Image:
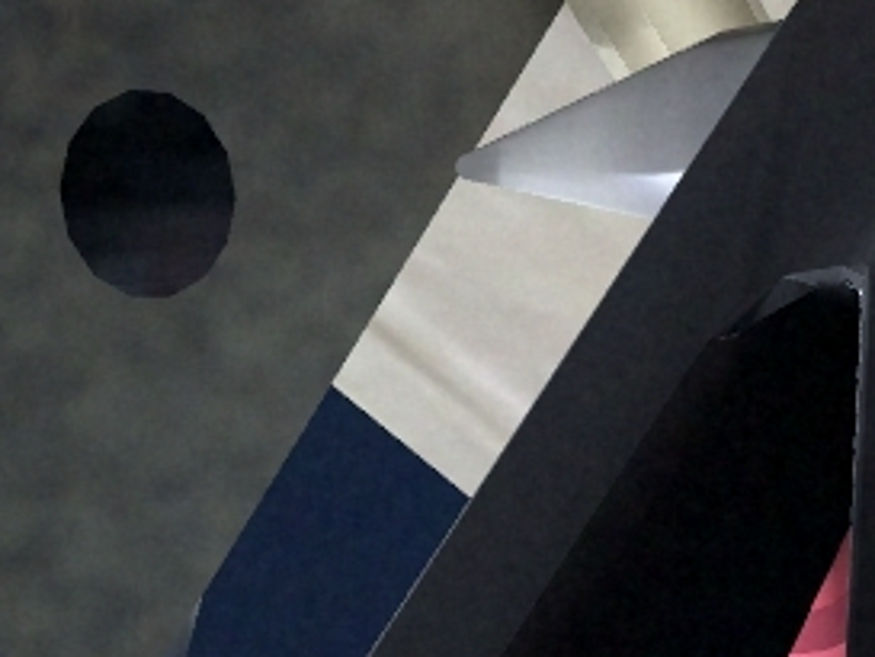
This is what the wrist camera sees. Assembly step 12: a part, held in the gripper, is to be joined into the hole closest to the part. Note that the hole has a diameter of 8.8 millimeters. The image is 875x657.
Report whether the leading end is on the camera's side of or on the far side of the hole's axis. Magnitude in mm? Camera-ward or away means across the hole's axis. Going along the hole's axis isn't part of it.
far side, 5.3 mm

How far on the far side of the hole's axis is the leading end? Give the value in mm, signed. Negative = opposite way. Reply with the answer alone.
5.3
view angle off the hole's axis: 37°
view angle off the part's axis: 29°

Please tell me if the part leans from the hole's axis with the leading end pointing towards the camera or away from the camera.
away

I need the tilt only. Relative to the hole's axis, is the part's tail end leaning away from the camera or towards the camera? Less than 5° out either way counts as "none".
towards
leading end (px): (467, 167)
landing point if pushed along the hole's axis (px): (252, 190)
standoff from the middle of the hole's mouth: 13.3 mm
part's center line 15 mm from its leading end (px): (667, 142)
